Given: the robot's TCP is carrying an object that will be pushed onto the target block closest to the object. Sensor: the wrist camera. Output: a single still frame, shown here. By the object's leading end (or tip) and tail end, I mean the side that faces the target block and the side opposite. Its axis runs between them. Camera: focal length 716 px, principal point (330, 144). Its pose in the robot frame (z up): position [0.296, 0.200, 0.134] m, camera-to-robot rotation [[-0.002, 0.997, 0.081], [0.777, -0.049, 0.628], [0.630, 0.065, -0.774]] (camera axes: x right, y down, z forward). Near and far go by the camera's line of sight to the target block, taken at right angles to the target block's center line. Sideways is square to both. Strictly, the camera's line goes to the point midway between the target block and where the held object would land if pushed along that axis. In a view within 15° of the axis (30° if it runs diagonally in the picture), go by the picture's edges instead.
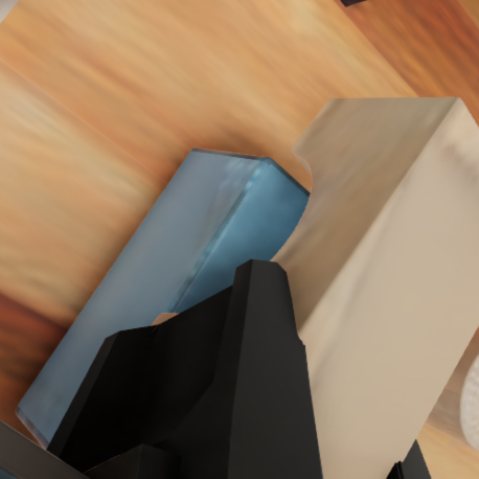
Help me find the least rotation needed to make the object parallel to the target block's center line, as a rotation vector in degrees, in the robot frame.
[1, 1, 0]
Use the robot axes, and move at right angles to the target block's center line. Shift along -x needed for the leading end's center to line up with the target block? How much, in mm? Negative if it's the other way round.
-10.3
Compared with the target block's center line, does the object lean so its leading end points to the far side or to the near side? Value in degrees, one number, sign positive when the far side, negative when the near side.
0
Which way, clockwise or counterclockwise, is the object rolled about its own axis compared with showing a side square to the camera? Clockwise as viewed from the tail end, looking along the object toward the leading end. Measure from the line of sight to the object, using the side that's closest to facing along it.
Clockwise
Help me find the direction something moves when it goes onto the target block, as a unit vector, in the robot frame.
[0.00, 0.00, -1.00]
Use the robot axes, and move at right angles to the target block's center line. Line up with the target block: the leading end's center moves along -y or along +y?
-y
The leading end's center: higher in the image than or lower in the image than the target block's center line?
Higher
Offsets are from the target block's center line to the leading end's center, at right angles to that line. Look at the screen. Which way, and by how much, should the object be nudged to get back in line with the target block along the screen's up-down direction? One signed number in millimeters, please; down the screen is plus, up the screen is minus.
+11.3 mm
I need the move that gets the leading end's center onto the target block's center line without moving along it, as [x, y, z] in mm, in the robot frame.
[10.3, -4.7, 0.0]
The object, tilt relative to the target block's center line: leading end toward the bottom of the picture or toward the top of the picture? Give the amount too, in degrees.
Down, 2°
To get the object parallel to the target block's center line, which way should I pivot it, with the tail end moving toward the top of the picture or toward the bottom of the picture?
Down
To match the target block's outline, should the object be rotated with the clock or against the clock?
against
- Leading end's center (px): (272, 285)
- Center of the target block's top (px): (233, 341)
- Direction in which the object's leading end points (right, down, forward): [-0.65, -0.04, 0.76]
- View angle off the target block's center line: 36°
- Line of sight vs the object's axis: 38°
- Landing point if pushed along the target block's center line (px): (255, 278)
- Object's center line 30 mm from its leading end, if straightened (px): (394, 331)
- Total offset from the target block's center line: 11.4 mm
